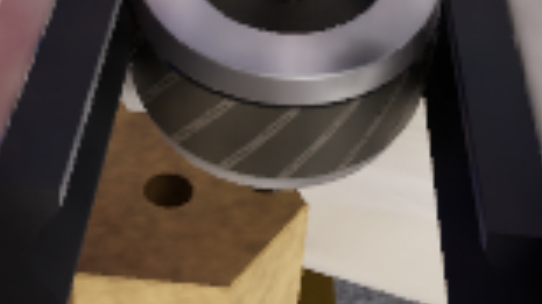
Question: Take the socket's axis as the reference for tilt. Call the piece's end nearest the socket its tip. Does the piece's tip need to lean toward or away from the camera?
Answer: It needs to lean toward the camera.
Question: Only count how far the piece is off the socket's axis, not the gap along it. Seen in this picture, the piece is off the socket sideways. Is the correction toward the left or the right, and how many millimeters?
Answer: Toward the left, 17 mm
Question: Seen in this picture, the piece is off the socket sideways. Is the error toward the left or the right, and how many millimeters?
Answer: Toward the right, 17 mm
